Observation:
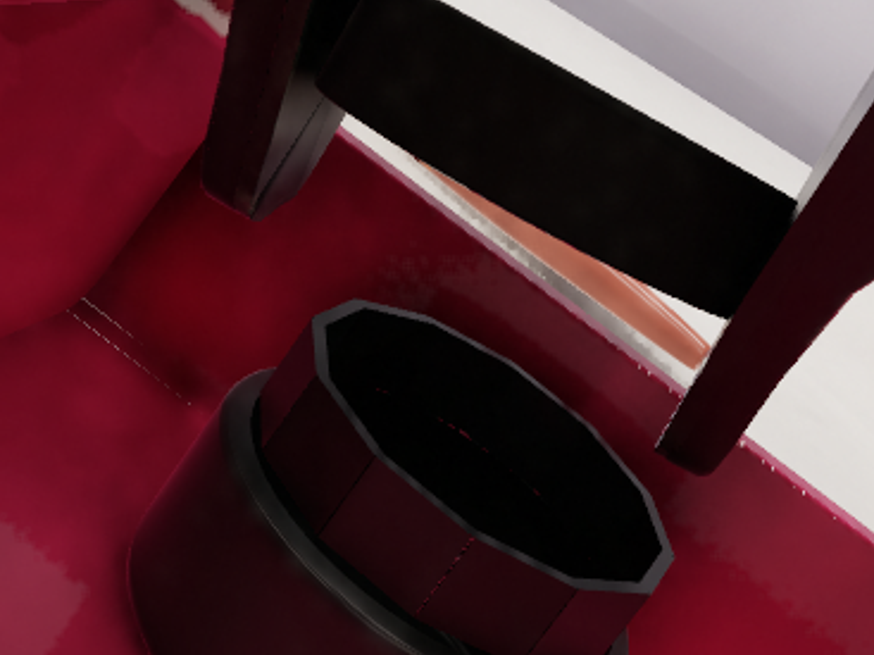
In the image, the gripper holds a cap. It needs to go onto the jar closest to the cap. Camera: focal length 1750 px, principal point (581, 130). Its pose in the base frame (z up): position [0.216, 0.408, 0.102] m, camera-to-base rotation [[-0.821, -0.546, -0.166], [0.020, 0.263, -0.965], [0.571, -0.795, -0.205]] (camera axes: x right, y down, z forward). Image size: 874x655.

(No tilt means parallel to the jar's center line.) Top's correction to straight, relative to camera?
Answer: 11° toward the camera.
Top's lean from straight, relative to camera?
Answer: 11° away from the camera.
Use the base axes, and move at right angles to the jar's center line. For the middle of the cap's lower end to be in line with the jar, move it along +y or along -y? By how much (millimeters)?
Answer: +y, 10.2 mm
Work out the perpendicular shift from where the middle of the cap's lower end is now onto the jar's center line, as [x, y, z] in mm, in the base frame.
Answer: [-8.9, 10.2, 0.0]
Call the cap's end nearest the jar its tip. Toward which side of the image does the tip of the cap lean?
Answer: Right
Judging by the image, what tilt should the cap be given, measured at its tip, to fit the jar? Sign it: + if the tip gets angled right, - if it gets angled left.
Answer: -7°
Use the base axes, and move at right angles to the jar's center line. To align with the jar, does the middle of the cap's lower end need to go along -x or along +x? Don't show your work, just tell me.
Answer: -x
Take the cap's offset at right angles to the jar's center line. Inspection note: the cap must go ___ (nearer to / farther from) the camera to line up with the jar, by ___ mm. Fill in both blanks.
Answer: Nearer to, 8.2 mm
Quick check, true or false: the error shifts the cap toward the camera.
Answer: False
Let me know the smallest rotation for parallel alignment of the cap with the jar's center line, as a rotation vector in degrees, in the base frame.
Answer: [-12, -5, 0]
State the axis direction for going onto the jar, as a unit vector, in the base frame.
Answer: [0.00, 0.00, -1.00]
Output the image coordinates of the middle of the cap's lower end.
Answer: (527, 204)
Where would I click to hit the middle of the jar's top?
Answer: (495, 438)
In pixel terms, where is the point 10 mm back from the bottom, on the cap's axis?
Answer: (577, 114)
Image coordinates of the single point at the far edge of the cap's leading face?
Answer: (546, 198)
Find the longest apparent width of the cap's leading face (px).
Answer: 491 px
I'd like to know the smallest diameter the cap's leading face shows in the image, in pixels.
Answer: 34 px
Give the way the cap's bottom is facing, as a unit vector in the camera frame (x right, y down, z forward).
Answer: [-0.49, 0.87, 0.02]
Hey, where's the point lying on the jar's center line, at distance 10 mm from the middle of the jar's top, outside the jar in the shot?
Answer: (555, 357)
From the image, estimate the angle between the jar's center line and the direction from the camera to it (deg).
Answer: 69°
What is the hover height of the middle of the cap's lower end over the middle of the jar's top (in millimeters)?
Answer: 18.2 mm
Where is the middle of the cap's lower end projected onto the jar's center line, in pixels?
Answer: (605, 289)
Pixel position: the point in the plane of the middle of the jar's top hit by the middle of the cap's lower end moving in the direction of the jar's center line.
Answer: (424, 348)
